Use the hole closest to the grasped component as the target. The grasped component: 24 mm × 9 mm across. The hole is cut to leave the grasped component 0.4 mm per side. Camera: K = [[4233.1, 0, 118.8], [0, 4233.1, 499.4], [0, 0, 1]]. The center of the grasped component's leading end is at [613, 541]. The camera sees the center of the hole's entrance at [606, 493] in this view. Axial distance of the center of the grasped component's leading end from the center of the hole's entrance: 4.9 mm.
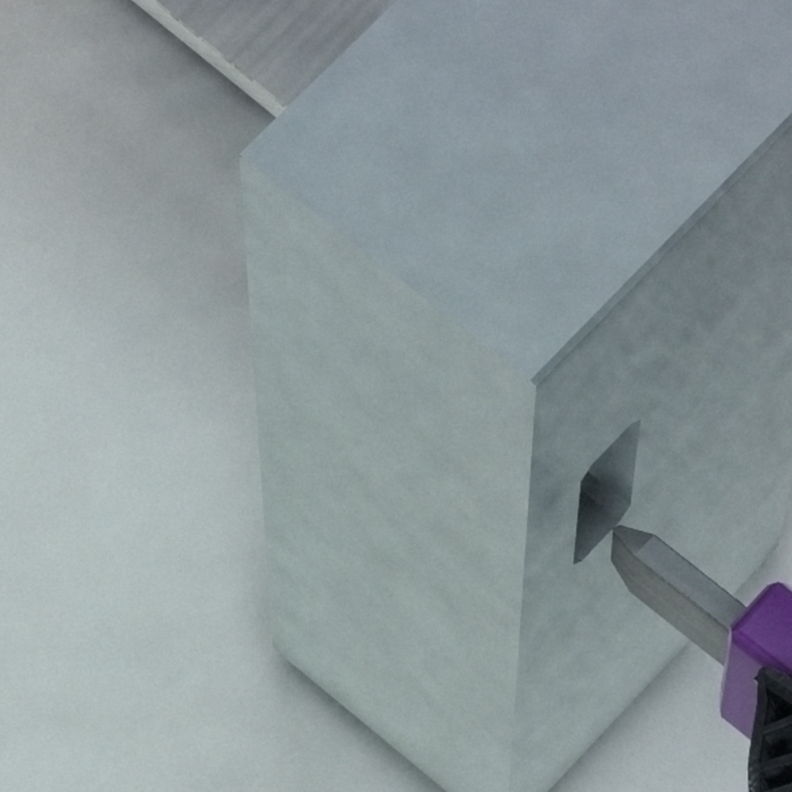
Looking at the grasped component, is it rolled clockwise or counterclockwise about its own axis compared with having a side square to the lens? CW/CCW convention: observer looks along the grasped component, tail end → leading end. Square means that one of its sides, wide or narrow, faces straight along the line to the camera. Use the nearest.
Clockwise

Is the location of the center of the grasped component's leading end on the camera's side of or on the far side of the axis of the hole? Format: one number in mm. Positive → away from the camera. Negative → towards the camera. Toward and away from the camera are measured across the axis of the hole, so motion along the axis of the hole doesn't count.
-3.9

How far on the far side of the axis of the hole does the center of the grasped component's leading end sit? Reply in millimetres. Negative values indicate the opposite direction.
-3.9

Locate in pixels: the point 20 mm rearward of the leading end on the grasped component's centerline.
[758, 655]

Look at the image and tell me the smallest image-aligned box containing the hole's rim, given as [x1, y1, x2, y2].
[572, 412, 641, 570]

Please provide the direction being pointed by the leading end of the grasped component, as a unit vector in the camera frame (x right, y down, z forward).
[-0.73, -0.60, 0.33]

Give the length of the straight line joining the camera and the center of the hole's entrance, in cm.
46.4 cm

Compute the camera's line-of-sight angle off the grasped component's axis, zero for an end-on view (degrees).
76°

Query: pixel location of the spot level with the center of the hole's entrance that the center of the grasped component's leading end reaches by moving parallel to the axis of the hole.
[578, 513]
